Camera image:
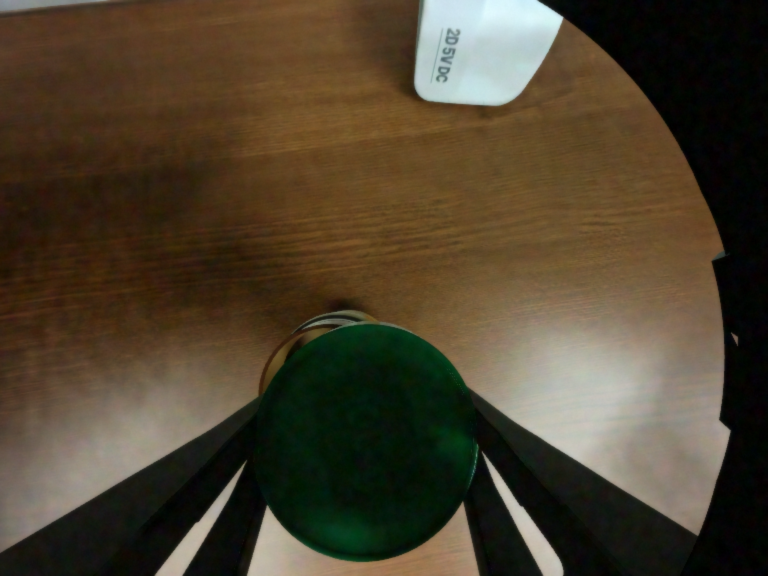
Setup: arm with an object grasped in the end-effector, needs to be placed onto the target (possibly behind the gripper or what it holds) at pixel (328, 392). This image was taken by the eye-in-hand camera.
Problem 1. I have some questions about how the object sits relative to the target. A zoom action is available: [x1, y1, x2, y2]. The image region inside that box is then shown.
[130, 130, 520, 520]
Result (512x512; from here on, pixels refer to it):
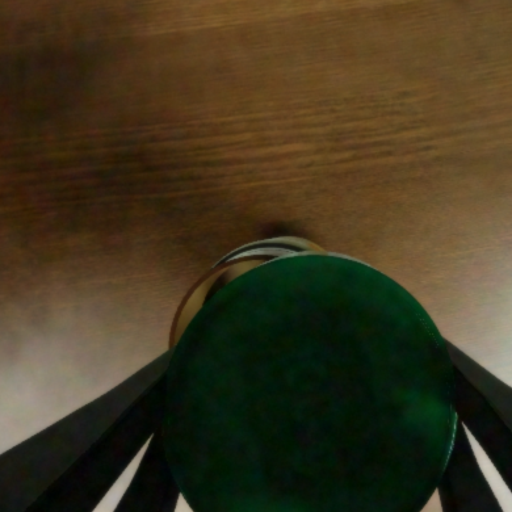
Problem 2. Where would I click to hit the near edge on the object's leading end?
[346, 255]
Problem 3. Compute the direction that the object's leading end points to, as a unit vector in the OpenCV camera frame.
[-0.04, 0.08, 1.00]
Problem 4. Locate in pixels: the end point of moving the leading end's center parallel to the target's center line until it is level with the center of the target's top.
[315, 349]
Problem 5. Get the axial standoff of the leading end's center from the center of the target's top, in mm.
11 mm
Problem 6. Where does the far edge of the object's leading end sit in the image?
[280, 483]
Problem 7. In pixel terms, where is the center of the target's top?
[259, 345]
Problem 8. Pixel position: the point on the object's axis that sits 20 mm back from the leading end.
[312, 405]
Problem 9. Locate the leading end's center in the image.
[314, 365]
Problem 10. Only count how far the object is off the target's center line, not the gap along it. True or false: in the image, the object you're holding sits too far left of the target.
False
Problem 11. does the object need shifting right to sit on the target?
no
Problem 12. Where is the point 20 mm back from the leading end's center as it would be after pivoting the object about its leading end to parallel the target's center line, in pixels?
[311, 408]
